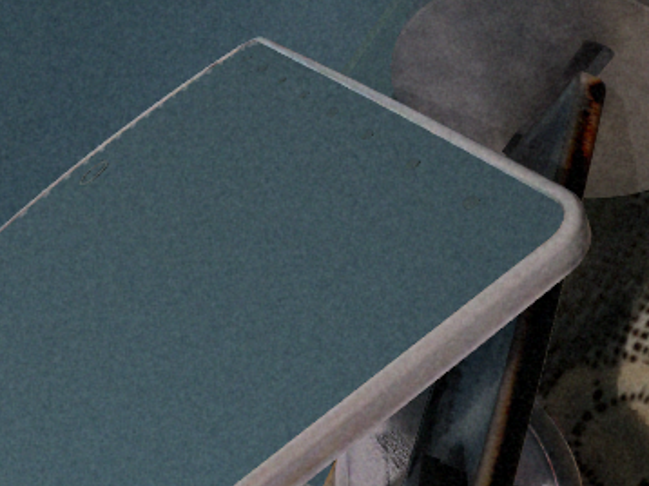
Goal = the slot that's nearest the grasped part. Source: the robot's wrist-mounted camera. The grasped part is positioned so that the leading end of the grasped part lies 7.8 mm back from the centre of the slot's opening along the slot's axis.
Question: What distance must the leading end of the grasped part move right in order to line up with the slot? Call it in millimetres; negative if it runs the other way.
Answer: 0

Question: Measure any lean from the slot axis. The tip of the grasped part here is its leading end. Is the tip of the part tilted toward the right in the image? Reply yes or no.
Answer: yes

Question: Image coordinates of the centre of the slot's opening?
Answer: (552, 107)

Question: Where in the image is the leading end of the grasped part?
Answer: (548, 122)

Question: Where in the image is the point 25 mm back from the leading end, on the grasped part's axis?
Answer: (533, 176)

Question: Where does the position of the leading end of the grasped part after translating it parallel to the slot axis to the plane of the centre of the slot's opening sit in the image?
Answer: (551, 107)
